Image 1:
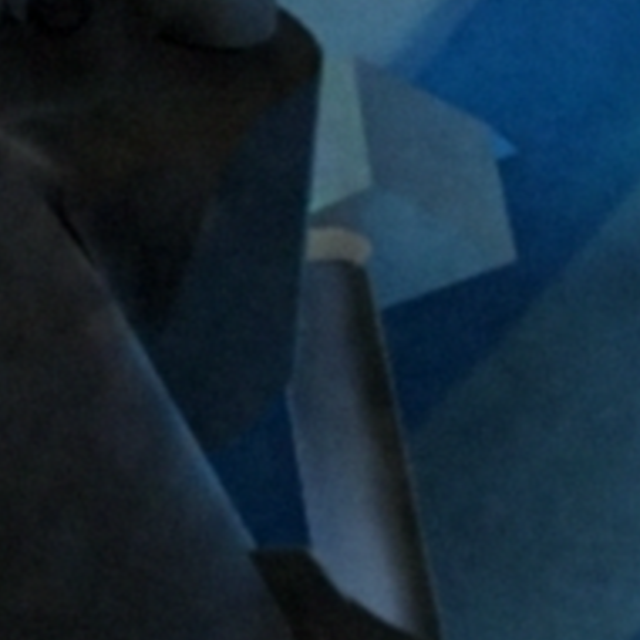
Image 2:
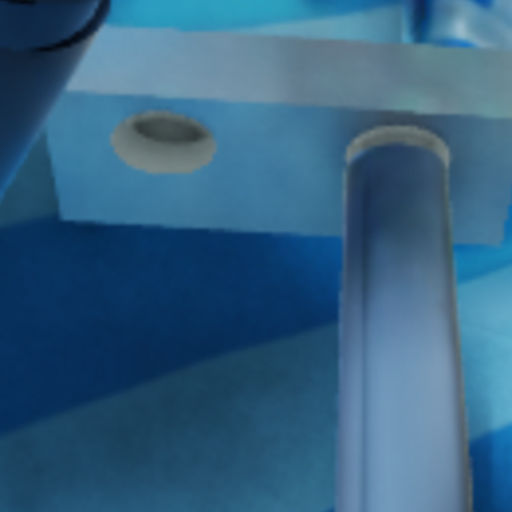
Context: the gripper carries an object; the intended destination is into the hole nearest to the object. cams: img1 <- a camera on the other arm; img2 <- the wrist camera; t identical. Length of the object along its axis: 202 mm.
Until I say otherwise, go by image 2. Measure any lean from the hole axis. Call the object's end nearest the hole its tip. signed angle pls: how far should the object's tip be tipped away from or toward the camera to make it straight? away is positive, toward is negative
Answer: +4°

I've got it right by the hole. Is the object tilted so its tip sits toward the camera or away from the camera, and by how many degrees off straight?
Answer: Tip toward the camera, 4°
